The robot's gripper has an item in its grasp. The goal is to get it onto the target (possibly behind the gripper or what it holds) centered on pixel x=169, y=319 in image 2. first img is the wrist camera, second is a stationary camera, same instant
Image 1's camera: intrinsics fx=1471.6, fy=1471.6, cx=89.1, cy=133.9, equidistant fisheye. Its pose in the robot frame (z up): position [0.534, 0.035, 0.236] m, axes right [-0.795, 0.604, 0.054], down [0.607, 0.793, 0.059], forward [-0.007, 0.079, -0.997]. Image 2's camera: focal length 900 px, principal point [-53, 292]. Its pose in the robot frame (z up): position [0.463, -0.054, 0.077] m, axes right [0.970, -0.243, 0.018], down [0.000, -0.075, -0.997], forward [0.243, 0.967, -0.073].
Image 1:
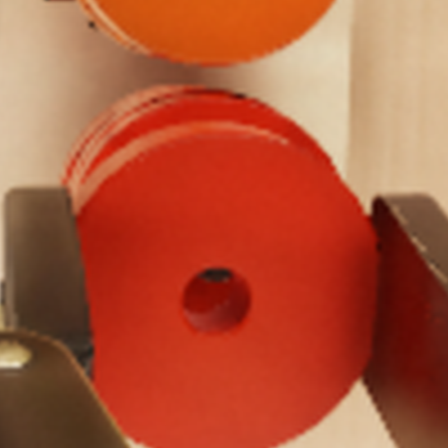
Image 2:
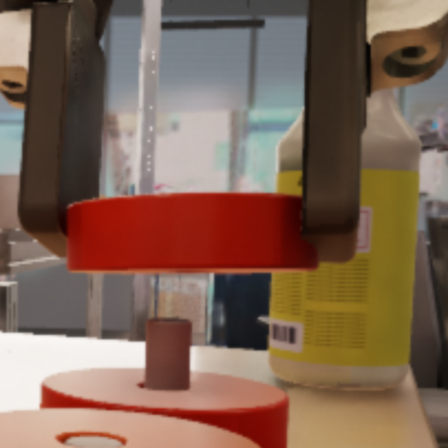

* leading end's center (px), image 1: [206, 281]
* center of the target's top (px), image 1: [217, 254]
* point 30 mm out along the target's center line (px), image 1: [259, 295]
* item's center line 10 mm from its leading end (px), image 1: [222, 300]
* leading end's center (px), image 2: [188, 271]
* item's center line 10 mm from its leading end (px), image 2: [188, 206]
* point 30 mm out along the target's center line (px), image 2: [176, 119]
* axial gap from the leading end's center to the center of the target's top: 7.2 mm
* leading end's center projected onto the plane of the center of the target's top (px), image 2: [186, 319]
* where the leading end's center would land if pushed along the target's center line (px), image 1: [198, 271]
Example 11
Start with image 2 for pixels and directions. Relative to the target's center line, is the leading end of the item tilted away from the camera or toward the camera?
toward
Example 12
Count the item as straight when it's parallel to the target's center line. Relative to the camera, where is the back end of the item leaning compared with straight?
Away from the camera
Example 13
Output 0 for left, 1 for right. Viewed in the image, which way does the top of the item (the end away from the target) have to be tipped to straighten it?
1
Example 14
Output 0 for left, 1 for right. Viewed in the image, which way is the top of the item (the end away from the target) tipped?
0
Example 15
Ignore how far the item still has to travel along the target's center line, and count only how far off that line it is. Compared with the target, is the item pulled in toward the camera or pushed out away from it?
Pushed out
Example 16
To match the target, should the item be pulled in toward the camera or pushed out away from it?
Pulled in
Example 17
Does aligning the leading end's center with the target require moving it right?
no
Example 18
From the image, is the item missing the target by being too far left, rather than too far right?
No
